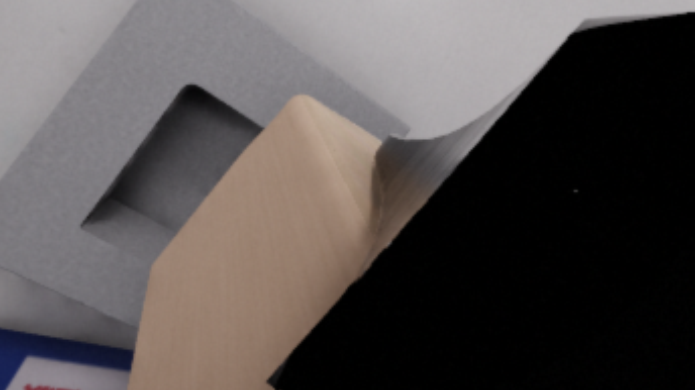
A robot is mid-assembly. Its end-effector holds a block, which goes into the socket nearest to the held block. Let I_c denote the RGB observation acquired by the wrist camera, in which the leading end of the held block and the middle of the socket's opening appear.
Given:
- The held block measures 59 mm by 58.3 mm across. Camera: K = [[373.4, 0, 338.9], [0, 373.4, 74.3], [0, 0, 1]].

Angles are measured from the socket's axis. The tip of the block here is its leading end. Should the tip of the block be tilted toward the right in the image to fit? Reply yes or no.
yes
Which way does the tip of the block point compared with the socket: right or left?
Left
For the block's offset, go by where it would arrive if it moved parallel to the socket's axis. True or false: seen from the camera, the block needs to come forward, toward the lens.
False
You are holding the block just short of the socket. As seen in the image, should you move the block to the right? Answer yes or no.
No
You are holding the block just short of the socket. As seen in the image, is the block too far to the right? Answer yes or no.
Yes
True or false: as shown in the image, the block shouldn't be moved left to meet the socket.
False
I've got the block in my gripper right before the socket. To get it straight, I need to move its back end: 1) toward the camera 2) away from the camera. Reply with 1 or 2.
1
